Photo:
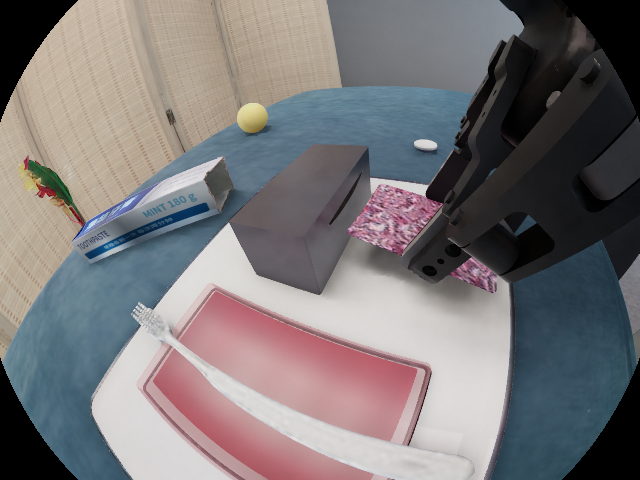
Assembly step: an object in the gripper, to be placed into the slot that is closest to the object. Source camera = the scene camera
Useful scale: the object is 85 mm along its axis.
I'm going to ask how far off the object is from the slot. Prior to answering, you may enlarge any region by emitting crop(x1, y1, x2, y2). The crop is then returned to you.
crop(290, 130, 430, 270)
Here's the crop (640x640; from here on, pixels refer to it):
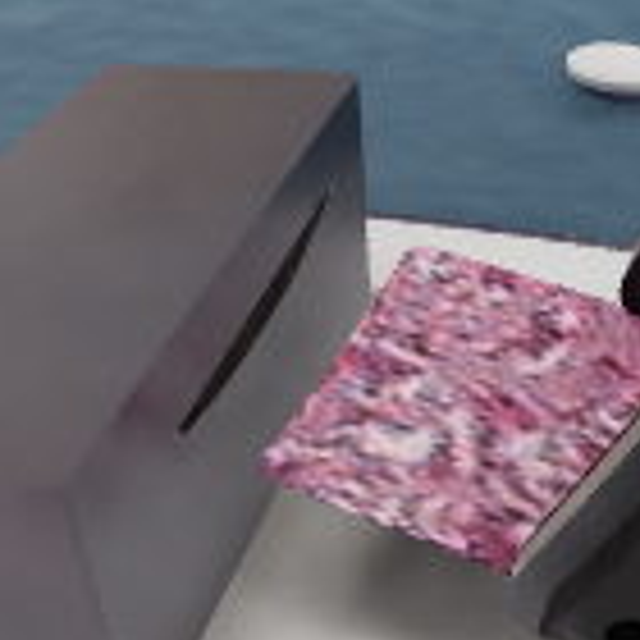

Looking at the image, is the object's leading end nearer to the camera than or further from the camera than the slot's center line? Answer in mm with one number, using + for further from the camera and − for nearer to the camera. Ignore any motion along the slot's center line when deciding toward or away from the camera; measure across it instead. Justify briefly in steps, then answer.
Leading end at (341, 347), slot at (267, 305)
Gap along the axis ≈ 9.9 mm
Pushed straight in, it lands at (270, 337)
Its miss has a component of 6.8 px further from the camera
Scale that way ≈ 2.45 px/mm
Offset = 6.8 / 2.45 = 2.8 mm
Answer: 2.8

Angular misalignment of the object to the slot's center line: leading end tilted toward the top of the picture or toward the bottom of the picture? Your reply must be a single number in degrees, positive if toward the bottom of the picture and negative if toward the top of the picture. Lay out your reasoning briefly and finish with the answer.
Leading end at (341, 347)
30 mm back along its center line: (560, 422)
If it were straight, that would be at (569, 383)
The difference has a component of 40.2 px toward the bottom of the picture
At about 8.05 px/mm, that's 40.2 / 8.05 = 5.0 mm
Its back end leans asin(5.0 / 30) = 10° that way, so its leading end points toward the top of the picture
Answer: -10

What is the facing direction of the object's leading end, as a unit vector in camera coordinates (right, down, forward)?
[-0.86, -0.34, 0.37]

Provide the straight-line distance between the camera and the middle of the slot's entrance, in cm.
14.1 cm

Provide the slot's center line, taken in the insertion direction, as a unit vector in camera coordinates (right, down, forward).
[-0.89, -0.18, 0.41]
